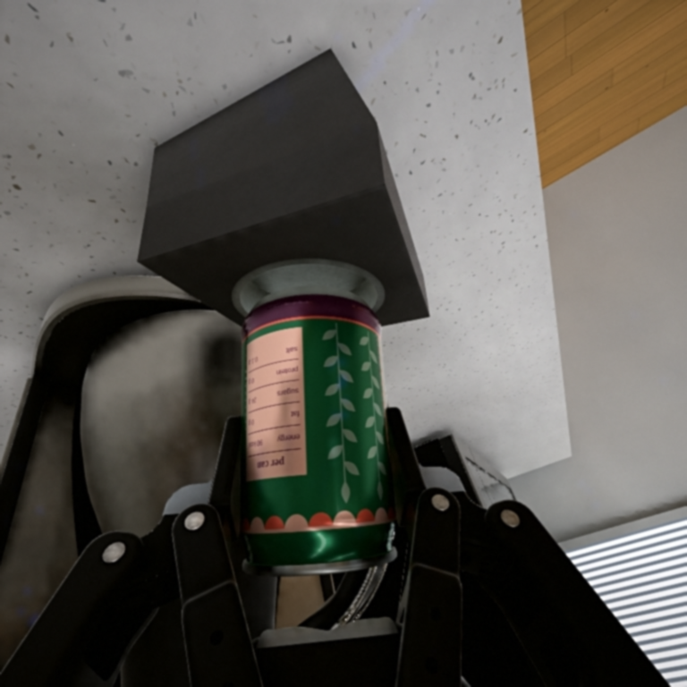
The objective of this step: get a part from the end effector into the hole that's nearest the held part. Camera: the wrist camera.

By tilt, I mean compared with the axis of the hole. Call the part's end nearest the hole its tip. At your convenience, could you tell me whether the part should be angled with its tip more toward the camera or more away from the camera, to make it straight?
Toward

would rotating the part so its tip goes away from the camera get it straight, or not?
no

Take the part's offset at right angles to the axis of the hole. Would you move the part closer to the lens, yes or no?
No
